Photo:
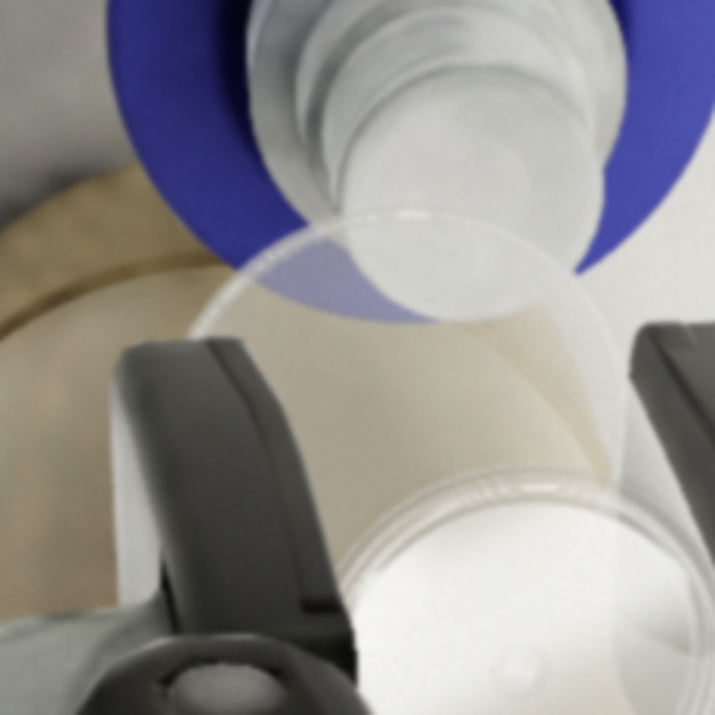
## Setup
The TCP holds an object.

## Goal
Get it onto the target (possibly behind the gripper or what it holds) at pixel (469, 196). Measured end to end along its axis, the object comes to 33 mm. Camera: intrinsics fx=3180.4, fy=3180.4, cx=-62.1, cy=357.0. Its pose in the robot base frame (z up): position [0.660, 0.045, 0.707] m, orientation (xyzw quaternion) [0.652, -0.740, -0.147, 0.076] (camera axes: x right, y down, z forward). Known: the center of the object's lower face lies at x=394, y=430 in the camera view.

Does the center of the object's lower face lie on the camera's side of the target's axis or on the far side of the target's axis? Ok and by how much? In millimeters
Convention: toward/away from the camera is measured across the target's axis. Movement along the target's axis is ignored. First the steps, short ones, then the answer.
Leading end at x=394, y=430, target at x=469, y=196
Gap along the axis ≈ 27.1 mm
Pushed straight on, it lands at x=371, y=291
Its miss has a component of 70.5 px away from the camera
Scale that way ≈ 14.57 px/mm
Offset = 70.5 / 14.57 = 4.8 mm
Answer: 4.8 mm to the far side
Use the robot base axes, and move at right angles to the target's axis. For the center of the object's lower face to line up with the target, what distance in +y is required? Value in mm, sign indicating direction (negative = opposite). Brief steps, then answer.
Move right ≈ 7.6 mm, along [0.12, -0.99, 0.00]
Move away from the camera ≈ -4.8 mm, along [-0.99, -0.12, 0.00]
y: 7.6 × -0.99 + -4.8 × -0.12 = -6.9 mm
Answer: -6.9
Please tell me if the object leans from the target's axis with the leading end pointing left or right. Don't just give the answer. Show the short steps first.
Leading end at x=394, y=430
30 mm back along its center line: x=507, y=646
If it were straight, that would be at x=429, y=637
The difference has a component of 73.3 px right
At about 20.57 px/mm, that's 73.3 / 20.57 = 3.6 mm
Its tail end leans asin(3.6 / 30) = 7° that way, so its leading end points left
Answer: left
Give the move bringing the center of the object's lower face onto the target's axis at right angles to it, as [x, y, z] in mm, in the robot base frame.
[5.7, -7.0, 0.0]
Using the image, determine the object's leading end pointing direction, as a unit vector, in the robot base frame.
[0.03, 0.12, -0.99]
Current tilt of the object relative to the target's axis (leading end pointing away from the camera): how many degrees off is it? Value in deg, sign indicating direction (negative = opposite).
-3
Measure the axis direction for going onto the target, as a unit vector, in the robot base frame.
[0.00, 0.00, -1.00]
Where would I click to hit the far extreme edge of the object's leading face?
x=443, y=638
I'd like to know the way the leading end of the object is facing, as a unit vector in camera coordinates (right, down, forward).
[-0.05, -0.33, 0.94]
